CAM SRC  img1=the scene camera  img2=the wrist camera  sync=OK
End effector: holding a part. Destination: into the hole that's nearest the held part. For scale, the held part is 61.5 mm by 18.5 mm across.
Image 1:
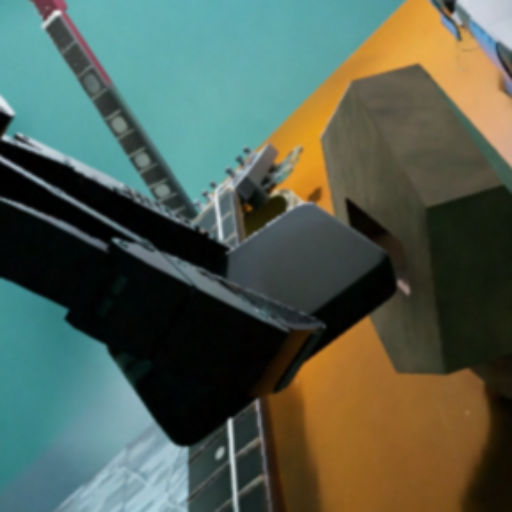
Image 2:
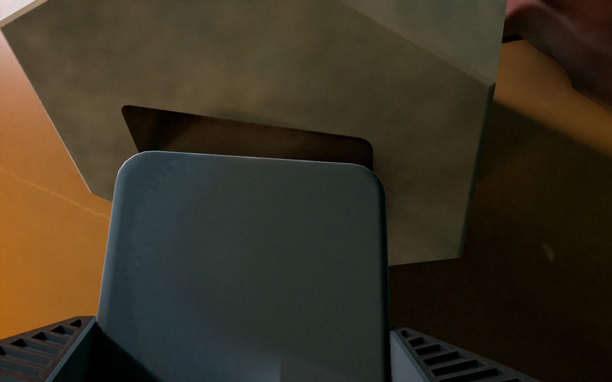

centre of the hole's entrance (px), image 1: [374, 242]
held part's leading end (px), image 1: [354, 239]
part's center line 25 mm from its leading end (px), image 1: [305, 274]
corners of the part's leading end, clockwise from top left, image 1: [310, 198], [392, 252], [401, 284], [322, 228]
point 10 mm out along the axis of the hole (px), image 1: [352, 249]
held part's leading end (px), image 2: [254, 169]
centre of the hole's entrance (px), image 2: [246, 151]
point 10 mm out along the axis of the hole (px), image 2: [234, 181]
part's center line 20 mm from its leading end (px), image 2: [249, 248]
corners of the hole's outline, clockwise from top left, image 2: [117, 103], [373, 139], [373, 198], [142, 161]
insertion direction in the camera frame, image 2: [0.25, -0.78, 0.57]
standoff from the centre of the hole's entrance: 10.5 mm
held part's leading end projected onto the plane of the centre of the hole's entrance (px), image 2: [266, 137]
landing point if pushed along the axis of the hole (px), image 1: [378, 232]

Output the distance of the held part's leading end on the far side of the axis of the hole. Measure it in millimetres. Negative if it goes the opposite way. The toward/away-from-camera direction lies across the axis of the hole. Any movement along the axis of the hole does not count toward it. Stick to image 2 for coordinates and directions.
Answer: -8.5

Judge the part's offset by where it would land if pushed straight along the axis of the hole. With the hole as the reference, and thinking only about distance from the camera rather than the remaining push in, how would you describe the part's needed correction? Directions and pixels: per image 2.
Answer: Further from the camera

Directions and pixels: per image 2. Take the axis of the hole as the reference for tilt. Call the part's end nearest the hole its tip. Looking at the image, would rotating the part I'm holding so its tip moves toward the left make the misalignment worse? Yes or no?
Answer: Yes

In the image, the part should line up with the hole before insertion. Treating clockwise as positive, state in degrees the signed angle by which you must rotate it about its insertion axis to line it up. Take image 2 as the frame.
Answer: -13.0°

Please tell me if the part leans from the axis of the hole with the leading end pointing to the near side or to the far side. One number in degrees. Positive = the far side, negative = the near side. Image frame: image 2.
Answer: -9.1

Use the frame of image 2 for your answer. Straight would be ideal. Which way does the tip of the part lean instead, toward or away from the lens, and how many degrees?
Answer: Toward the lens, 9.1°

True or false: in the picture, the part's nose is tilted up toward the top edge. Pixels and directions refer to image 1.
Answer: True

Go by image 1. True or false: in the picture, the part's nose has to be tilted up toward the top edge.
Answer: False
